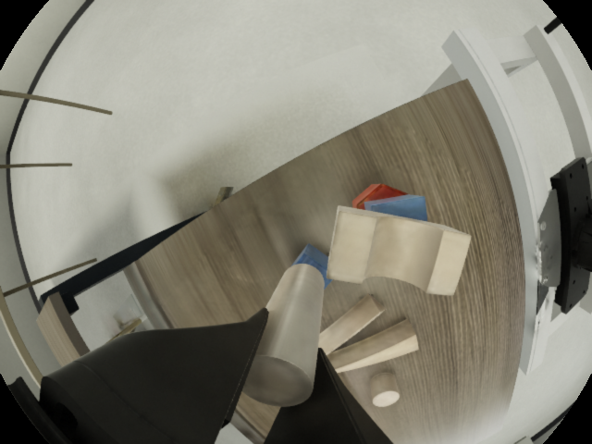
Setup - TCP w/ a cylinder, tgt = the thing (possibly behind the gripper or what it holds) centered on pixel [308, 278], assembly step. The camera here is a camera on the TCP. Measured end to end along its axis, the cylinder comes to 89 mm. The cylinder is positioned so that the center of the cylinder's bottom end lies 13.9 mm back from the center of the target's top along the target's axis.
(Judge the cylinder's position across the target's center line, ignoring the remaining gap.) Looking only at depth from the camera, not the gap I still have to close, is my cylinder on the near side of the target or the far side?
It's on the near side.

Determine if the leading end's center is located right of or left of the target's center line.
left
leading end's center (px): (302, 283)
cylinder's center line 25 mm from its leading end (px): (297, 301)
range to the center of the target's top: 17.1 cm
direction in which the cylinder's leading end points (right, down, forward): [0.15, -0.16, 0.98]
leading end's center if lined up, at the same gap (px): (306, 286)
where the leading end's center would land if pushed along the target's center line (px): (305, 275)
